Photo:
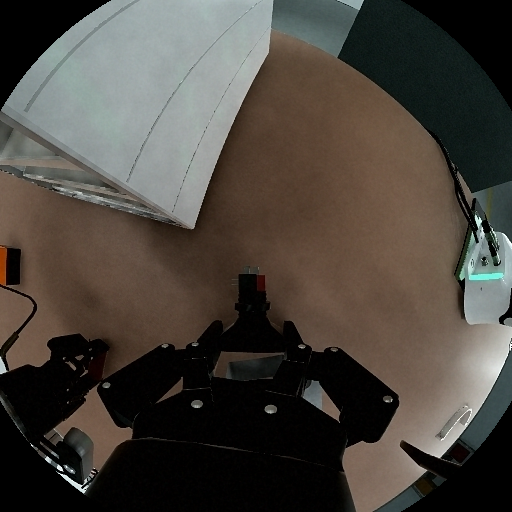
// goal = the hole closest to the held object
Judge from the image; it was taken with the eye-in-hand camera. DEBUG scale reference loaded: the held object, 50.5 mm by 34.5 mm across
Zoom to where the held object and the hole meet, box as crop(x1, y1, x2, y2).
crop(160, 250, 340, 430)
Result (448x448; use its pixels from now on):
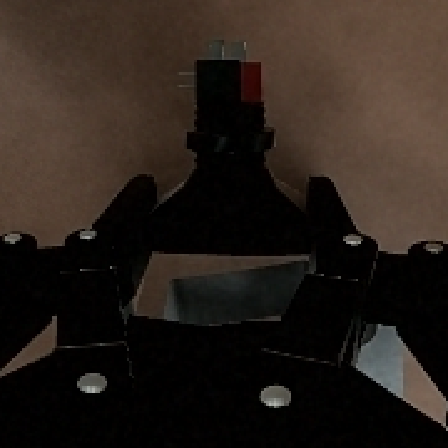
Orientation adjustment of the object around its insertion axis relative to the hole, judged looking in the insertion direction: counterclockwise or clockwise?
counterclockwise
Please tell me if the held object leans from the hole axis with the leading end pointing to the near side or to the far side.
Near side
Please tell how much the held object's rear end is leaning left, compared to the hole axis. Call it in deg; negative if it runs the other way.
-8.2
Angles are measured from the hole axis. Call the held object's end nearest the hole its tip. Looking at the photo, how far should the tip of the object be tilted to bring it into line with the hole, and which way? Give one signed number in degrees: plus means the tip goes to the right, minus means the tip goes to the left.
8.2°
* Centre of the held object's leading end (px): [231, 237]
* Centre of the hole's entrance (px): [241, 293]
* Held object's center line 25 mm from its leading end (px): [230, 164]
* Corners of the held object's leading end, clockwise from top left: [165, 220], [305, 221], [313, 255], [142, 252]
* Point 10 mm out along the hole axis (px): [236, 268]
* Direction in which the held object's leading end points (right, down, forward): [0.01, 0.99, -0.11]
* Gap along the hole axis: 21.9 mm
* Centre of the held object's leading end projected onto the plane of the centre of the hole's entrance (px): [240, 293]
